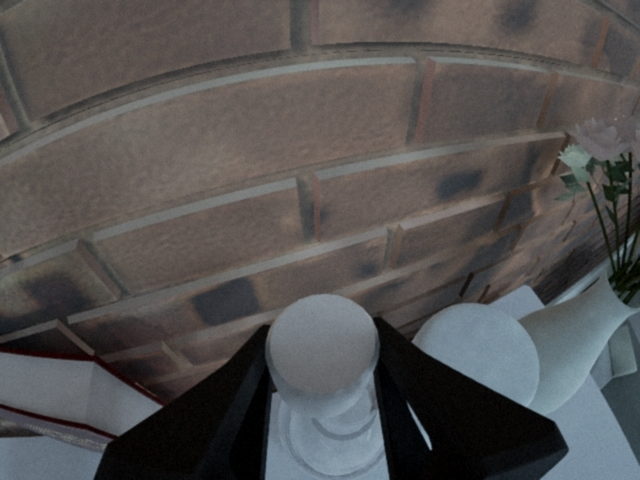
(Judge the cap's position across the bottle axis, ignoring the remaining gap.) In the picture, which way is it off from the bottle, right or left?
left
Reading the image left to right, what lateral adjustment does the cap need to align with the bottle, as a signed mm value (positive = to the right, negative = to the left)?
+11.2 mm
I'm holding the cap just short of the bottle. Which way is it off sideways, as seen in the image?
Left.
